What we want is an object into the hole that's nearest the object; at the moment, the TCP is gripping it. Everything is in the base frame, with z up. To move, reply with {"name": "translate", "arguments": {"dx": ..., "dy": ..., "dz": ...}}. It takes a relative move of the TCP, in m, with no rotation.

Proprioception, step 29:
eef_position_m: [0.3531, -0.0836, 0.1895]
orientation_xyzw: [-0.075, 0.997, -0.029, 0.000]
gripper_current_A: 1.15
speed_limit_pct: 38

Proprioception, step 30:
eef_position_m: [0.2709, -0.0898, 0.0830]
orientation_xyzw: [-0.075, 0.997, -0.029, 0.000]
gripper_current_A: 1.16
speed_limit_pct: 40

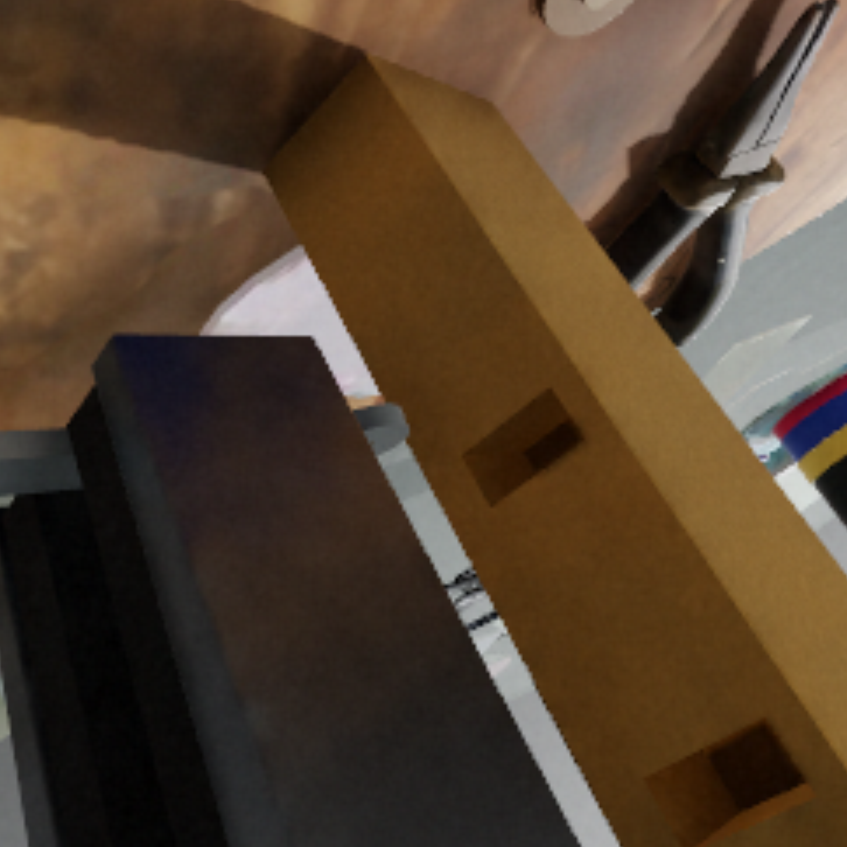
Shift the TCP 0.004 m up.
{"name": "translate", "arguments": {"dx": 0.0000, "dy": 0.0000, "dz": 0.0040}}
